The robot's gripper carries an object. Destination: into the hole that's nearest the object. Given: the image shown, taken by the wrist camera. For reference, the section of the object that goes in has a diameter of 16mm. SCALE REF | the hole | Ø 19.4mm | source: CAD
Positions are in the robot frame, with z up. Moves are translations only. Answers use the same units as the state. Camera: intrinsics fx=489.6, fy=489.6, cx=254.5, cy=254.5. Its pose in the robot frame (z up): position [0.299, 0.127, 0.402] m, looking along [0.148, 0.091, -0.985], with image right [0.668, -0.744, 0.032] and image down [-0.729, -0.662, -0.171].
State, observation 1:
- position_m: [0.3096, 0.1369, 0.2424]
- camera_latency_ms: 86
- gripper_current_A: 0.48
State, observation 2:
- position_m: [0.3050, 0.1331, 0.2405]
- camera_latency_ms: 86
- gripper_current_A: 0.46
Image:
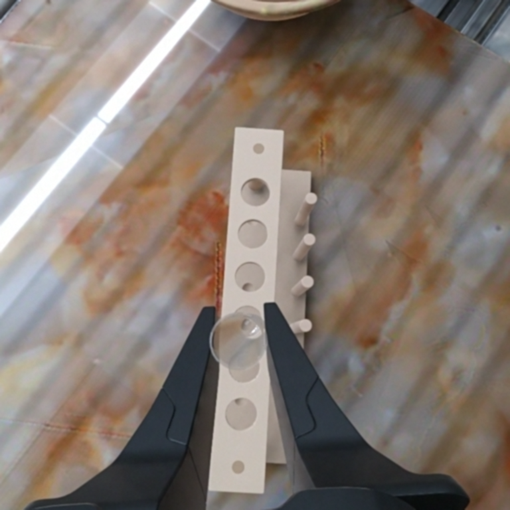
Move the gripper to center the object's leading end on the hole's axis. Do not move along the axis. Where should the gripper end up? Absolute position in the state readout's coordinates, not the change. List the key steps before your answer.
Now at [0.3050, 0.1331, 0.2405]
Move by [0.0005, 0.0049, 0.0000]
x: 0.3050 + 0.0005 = 0.3055
y: 0.1331 + 0.0049 = 0.1380
z: 0.2405 + 0.0000 = 0.2405
Answer: [0.3055, 0.1380, 0.2405]
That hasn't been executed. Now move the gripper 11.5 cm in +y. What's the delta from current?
[0.0000, 0.1150, 0.0000]
